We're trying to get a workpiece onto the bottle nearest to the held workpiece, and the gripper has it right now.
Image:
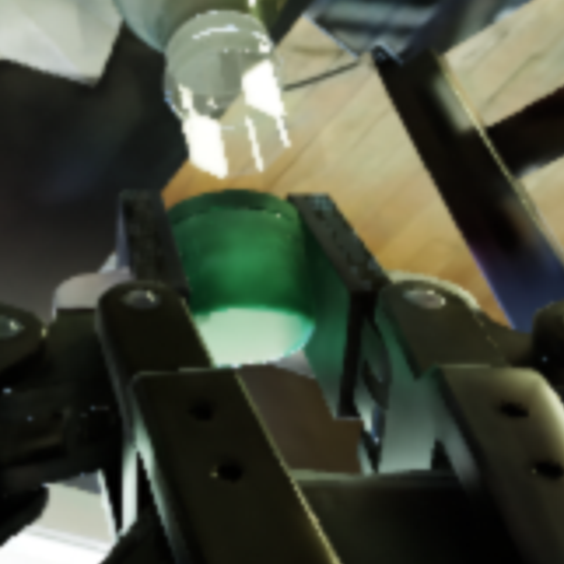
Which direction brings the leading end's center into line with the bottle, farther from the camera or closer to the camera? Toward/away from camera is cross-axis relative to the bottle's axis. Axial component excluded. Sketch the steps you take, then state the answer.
Leading end at (226, 226), bottle at (237, 139)
Gap along the axis ≈ 25.2 mm
Pushed straight on, it lands at (209, 135)
Its miss has a component of 9.2 px closer to the camera
Scale that way ≈ 3.87 px/mm
Offset = 9.2 / 3.87 = 2.4 mm
Final answer: farther
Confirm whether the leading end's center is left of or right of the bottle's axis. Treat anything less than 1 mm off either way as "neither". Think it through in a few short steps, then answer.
Leading end at (226, 226), bottle at (237, 139)
Gap along the axis ≈ 25.2 mm
Pushed straight on, it lands at (209, 135)
Its miss has a component of 26.2 px left
Scale that way ≈ 5.15 px/mm
Offset = 26.2 / 5.15 = 5.1 mm
Final answer: left
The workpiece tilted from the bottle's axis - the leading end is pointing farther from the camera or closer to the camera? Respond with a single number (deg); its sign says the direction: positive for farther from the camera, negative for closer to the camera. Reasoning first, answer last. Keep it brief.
If it were straight, the workpiece would be seen about 46° from end-on
It's seen about 61° from end-on
Its tail end leans 61 - 46 = 15° farther from the camera, so its leading end points closer to the camera
Final answer: -15
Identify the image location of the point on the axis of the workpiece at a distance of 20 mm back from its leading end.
(239, 334)
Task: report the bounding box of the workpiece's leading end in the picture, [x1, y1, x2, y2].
[154, 188, 299, 260]
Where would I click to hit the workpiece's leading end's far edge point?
(234, 260)
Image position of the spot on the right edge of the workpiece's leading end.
(299, 217)
